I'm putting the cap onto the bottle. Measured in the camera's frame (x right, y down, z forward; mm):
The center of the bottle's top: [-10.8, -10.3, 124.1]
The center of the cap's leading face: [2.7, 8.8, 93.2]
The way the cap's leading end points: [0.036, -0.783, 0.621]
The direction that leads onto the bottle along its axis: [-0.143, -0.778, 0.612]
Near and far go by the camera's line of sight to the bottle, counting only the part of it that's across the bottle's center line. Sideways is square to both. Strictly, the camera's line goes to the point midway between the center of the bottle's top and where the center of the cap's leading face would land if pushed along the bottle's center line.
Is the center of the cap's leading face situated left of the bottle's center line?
no
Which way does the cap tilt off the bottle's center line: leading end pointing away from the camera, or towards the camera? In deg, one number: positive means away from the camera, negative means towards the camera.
1
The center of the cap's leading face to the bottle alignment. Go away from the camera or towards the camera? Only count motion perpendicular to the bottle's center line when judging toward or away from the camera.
away
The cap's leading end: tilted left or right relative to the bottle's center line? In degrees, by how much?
right, 10°
